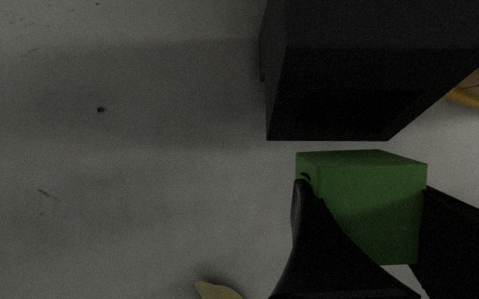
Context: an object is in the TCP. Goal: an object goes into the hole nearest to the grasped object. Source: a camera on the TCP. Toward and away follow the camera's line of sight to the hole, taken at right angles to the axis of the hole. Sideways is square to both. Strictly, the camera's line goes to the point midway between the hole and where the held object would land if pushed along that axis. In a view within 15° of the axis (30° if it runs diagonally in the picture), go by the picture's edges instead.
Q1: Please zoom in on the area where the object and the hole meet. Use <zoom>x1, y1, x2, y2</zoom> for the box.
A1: <zoom>250, 80, 460, 290</zoom>
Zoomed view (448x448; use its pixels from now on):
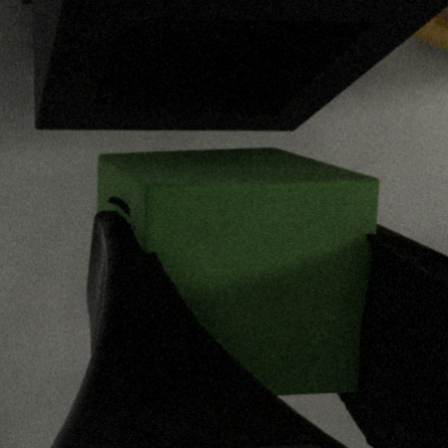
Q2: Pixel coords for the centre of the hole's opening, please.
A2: (211, 74)
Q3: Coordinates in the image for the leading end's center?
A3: (220, 162)
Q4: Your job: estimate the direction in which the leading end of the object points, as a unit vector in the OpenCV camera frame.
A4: [-0.03, -0.99, -0.13]
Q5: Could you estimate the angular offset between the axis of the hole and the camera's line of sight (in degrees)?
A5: 65 deg
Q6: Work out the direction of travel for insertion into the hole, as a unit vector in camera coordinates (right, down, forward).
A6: [0.01, -0.94, 0.34]
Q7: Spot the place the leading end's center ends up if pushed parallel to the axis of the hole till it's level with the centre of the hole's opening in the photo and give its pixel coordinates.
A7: (209, 75)
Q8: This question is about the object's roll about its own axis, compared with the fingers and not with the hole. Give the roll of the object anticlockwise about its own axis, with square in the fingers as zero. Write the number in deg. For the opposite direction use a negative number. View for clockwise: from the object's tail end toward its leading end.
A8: 0
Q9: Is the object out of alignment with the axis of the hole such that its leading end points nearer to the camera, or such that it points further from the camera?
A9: Nearer
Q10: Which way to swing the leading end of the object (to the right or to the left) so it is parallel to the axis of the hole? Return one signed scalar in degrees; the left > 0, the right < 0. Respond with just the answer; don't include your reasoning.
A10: 8
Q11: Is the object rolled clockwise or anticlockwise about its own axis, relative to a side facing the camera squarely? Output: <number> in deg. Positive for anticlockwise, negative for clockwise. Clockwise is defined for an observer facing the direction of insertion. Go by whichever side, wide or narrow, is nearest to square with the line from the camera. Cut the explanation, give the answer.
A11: -22
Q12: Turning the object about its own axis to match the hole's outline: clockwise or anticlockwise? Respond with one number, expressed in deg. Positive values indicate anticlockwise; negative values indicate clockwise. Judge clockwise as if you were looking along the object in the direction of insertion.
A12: 1
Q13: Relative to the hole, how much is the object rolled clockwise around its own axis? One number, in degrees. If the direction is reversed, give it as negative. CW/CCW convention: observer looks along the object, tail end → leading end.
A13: 1
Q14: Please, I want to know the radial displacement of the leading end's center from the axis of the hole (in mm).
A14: 1 mm
